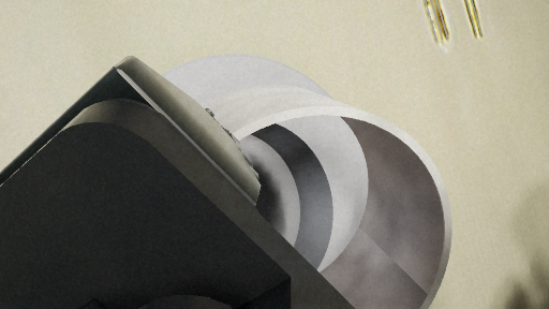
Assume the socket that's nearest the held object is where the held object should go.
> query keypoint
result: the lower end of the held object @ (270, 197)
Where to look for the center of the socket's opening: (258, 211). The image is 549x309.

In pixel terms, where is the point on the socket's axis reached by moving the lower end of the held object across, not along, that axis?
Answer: (299, 210)
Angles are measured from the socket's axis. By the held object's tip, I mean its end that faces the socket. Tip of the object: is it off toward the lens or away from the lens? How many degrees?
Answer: Away from the lens, 16°
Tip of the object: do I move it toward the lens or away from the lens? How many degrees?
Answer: Toward the lens, 16°
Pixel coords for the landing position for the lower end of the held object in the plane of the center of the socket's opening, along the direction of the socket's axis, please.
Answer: (232, 199)
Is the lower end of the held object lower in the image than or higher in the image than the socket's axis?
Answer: higher
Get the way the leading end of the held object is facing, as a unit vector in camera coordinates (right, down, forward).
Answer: [-0.24, -0.25, 0.94]
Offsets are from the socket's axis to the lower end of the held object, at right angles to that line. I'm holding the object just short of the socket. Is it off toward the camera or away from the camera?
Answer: It's off toward the camera.
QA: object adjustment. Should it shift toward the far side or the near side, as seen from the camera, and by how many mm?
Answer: Far side, 12.2 mm
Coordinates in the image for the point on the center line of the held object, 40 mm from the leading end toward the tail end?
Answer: (304, 247)
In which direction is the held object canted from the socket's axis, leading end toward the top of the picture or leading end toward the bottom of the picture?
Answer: up
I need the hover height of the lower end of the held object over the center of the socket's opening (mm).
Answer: 32.6 mm
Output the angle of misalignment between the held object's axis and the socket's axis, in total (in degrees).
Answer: 26 deg
